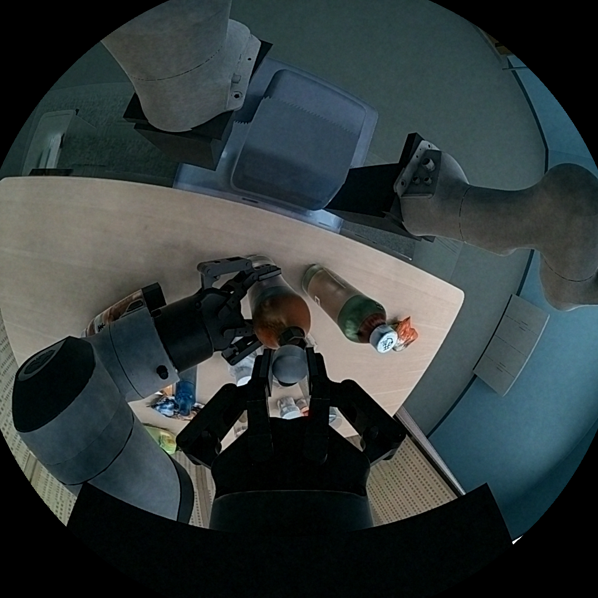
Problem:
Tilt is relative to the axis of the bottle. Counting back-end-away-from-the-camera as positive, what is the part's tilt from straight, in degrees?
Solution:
-8.7 degrees

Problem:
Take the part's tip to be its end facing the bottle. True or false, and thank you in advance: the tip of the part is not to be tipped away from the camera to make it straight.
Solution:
True

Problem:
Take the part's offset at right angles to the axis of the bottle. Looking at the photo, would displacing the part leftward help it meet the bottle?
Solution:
No

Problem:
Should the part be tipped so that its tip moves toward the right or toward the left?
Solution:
Its tip should move toward the left.

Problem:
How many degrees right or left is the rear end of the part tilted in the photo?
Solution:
14.9° left.

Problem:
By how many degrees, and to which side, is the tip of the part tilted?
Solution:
14.9° to the right
